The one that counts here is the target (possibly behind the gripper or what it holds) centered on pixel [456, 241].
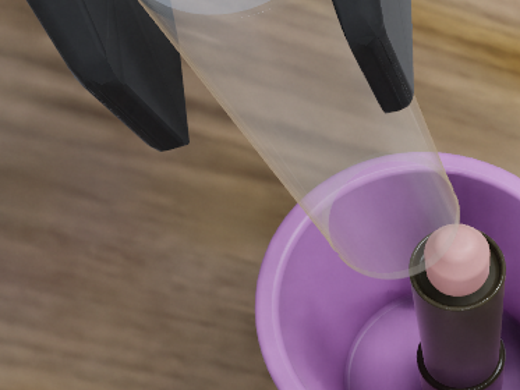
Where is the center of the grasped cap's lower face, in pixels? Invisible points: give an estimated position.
(394, 219)
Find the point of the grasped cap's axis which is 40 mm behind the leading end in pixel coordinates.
(295, 60)
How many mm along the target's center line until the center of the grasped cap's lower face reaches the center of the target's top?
1.7 mm
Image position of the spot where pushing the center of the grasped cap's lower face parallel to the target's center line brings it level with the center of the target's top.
(395, 224)
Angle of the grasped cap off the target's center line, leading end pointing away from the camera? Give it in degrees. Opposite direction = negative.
+1
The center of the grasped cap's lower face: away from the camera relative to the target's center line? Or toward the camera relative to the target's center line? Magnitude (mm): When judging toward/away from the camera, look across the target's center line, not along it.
away, 3.4 mm
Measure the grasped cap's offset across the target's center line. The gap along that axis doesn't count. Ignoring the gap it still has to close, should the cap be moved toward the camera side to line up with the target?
Yes
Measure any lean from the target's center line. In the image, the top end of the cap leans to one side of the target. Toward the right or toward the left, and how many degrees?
Toward the left, 10°
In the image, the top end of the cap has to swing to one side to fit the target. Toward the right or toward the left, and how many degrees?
Toward the right, 10°
